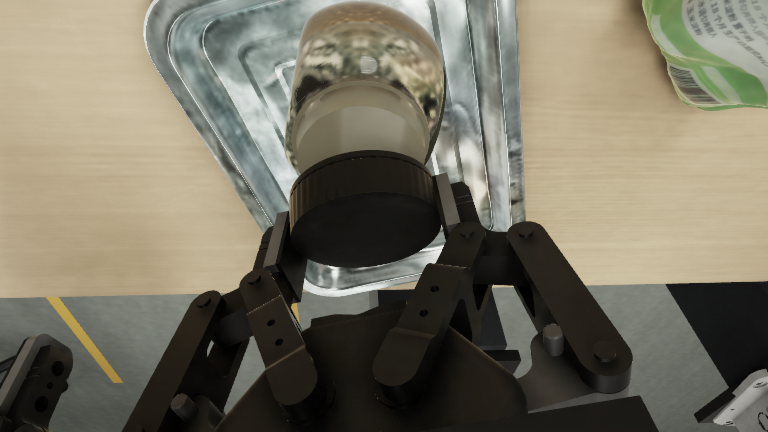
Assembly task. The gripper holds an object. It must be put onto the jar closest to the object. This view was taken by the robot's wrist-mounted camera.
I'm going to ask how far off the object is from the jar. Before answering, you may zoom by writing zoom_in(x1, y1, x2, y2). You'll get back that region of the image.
zoom_in(270, 50, 510, 290)
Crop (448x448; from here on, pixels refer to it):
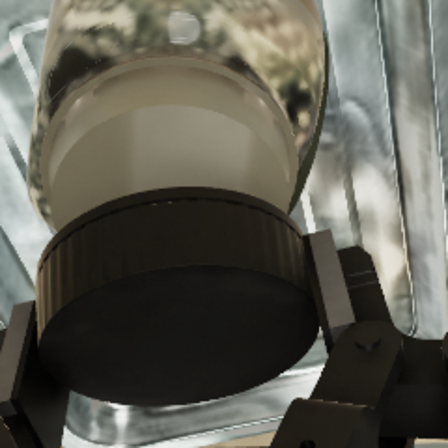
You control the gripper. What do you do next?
Swing the object's rear end 4° to the left and 14° nearer to the camera, pivoting on its leading end. Move the object 12 mm nearer to the camera. Then guide it straight on.
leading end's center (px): (173, 273)
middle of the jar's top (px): (171, 210)
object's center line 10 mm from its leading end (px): (178, 309)
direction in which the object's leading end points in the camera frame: [-0.13, -0.85, 0.52]
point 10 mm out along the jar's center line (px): (172, 237)
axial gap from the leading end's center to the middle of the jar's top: 8 mm
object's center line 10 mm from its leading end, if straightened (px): (175, 303)
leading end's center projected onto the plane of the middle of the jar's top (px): (173, 250)
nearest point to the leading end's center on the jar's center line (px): (172, 232)
